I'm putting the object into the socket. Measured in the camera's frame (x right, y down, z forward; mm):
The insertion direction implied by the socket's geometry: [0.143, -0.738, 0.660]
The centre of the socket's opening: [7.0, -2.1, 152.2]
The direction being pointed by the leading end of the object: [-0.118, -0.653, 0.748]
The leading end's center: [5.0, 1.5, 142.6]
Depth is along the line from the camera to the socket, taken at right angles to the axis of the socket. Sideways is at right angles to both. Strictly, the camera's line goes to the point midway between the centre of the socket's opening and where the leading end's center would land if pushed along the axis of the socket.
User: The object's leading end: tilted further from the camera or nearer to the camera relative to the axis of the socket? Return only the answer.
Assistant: further
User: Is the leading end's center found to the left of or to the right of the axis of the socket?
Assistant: left
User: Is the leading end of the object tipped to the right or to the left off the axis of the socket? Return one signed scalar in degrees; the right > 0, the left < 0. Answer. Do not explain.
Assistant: -14
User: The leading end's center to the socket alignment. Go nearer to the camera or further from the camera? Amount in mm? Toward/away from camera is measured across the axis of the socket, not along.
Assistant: further, 5 mm
